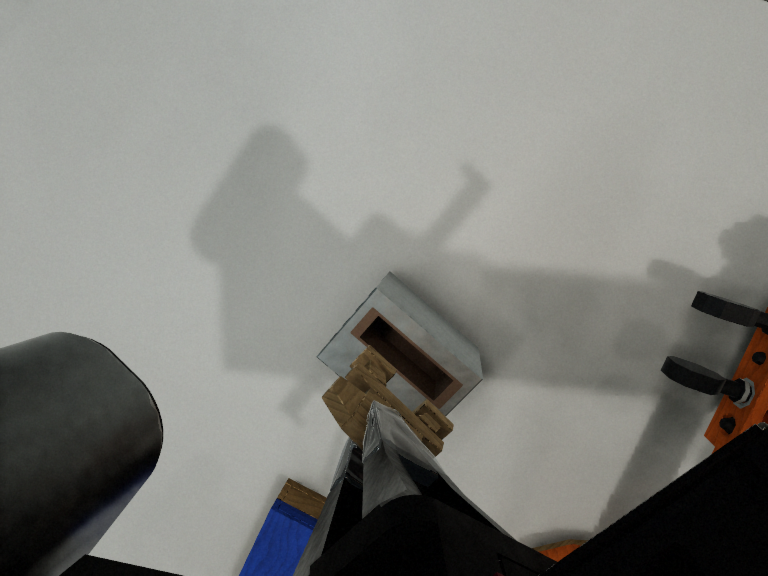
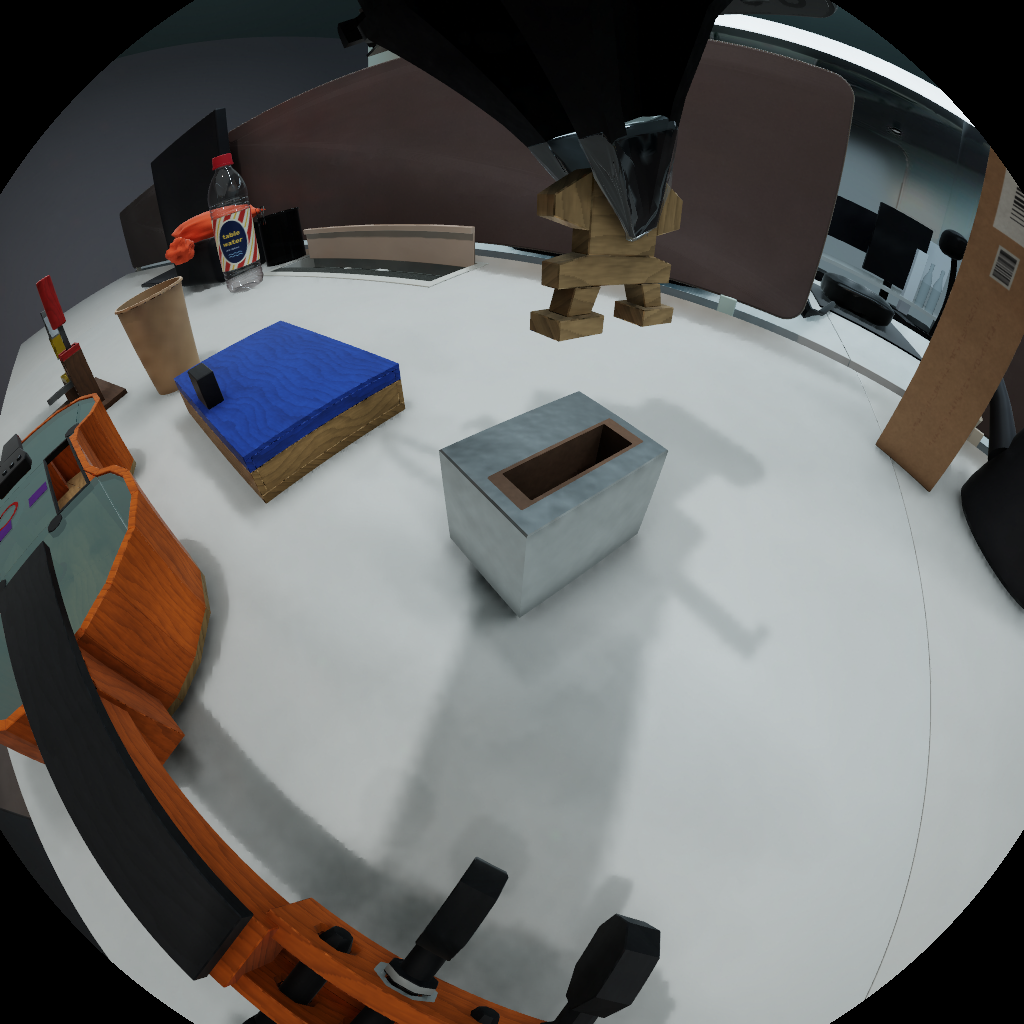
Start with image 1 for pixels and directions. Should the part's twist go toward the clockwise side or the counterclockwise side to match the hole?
counterclockwise
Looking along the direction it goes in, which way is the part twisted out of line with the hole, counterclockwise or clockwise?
It's twisted 2° clockwise out of line.
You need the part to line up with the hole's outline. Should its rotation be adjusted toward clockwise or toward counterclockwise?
It should be adjusted toward counterclockwise.
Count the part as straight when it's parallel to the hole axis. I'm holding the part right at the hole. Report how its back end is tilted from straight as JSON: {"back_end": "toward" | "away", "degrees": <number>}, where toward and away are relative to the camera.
{"back_end": "away", "degrees": 3}
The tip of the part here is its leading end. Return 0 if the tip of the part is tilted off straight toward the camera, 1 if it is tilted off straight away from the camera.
0
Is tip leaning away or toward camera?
toward
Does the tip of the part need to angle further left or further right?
Further left
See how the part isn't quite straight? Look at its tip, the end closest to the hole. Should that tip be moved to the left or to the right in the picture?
Left
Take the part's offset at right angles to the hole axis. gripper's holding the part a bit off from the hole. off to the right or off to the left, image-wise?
to the right
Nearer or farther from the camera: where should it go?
farther
